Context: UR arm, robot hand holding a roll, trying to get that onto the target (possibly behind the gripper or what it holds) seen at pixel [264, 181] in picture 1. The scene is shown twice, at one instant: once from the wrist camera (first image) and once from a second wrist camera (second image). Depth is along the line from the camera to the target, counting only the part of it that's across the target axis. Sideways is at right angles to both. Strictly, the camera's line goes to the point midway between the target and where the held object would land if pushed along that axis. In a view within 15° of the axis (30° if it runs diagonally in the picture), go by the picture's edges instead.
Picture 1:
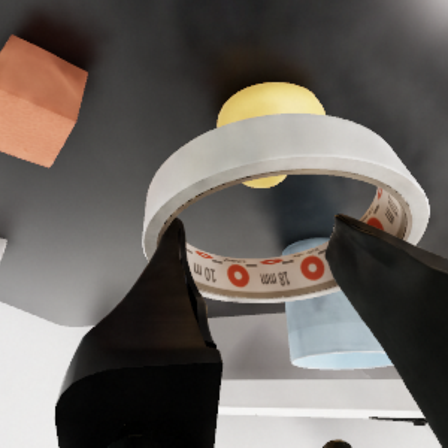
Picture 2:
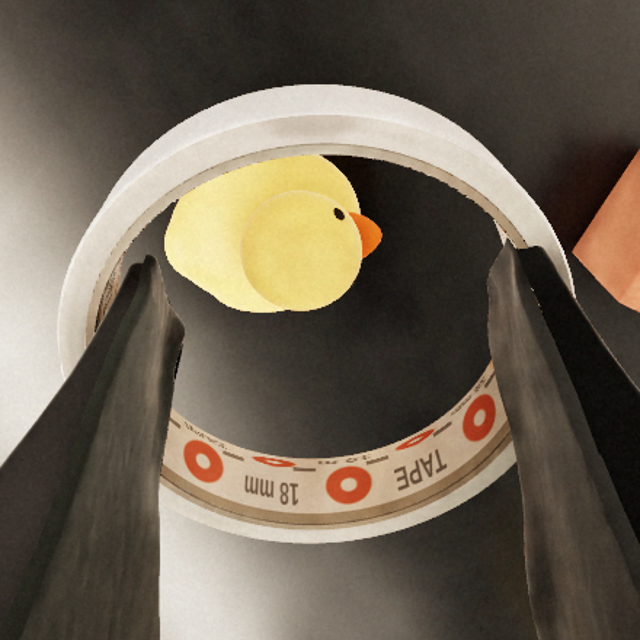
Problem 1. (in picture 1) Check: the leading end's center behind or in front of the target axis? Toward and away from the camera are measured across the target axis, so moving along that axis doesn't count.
In front
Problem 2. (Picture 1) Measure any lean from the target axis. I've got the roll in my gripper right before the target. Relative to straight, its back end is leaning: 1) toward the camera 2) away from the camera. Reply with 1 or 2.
1
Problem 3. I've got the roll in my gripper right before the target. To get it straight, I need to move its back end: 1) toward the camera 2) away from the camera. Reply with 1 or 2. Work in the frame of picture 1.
2
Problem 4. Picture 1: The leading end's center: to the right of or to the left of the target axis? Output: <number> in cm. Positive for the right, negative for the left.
-0.23
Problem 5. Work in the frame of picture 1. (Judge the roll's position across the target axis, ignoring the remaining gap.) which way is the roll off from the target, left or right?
left
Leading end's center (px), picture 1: x=264, y=207
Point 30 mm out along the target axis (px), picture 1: x=280, y=251
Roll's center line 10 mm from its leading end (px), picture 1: x=269, y=230
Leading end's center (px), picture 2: x=319, y=311
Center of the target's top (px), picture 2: x=300, y=272
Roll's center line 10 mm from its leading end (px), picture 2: x=322, y=340
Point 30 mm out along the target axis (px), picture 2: x=301, y=340
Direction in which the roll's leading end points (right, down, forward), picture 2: [-0.08, -0.45, 0.89]
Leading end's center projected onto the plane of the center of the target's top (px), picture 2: x=317, y=282
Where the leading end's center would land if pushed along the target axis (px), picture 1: x=257, y=177
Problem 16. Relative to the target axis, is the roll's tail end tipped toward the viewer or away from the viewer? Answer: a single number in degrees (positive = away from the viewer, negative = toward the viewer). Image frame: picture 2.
6
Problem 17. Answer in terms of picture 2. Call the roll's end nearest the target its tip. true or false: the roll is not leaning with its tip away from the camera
true
